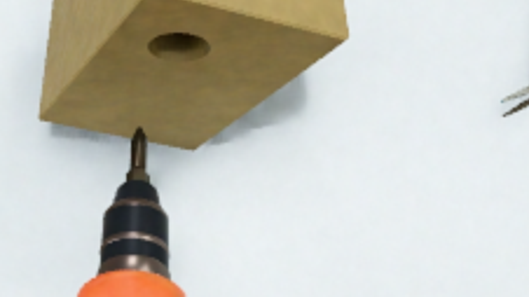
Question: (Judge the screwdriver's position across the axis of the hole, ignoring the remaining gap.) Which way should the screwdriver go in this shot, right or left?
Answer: It should go right.
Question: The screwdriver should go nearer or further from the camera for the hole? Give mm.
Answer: Nearer, 7 mm.
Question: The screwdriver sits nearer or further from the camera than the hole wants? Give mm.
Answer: Further, 7 mm.
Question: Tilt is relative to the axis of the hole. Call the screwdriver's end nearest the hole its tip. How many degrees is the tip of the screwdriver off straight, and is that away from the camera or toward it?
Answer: 16°, away from the camera
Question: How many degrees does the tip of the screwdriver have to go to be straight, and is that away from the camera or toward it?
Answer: 16°, toward the camera
